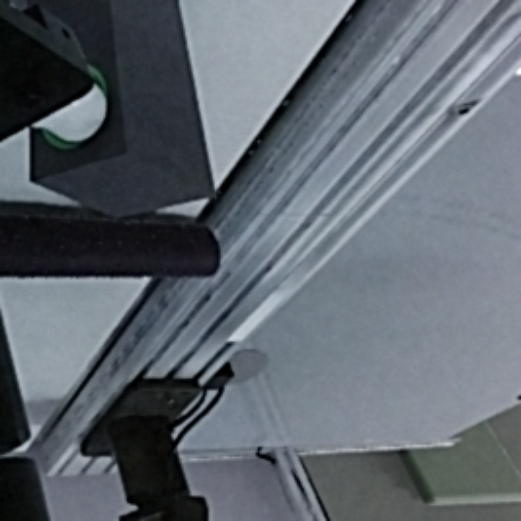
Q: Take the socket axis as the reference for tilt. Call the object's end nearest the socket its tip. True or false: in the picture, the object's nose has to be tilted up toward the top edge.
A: True
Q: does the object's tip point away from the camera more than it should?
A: yes
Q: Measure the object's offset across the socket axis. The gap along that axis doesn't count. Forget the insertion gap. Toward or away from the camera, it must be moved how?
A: Away from the camera
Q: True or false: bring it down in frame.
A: False
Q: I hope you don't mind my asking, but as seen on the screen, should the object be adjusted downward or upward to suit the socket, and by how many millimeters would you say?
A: Upward, 1 mm
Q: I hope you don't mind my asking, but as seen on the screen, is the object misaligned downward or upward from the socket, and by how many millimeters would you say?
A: Downward, 1 mm
